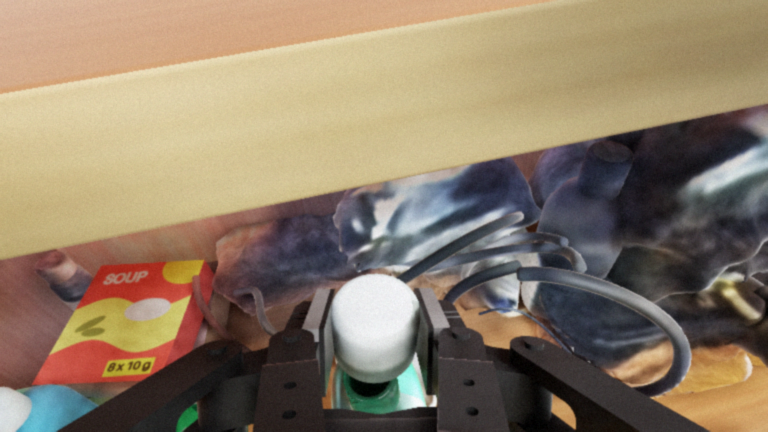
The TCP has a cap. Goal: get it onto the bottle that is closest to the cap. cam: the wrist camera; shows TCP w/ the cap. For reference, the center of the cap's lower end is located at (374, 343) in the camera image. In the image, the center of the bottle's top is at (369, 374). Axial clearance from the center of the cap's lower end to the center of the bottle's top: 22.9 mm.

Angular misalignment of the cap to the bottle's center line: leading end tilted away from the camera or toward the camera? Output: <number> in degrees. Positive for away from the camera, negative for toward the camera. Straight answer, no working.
-2
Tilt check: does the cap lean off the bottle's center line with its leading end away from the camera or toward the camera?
toward
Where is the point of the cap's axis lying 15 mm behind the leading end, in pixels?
(375, 320)
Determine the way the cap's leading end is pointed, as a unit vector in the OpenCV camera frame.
[-0.03, 0.75, 0.66]
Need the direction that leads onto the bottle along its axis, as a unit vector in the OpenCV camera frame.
[0.08, 0.70, 0.71]
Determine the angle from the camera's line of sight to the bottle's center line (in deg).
24
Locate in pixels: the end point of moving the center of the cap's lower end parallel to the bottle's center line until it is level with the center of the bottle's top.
(380, 369)
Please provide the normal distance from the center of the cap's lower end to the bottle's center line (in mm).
4.8
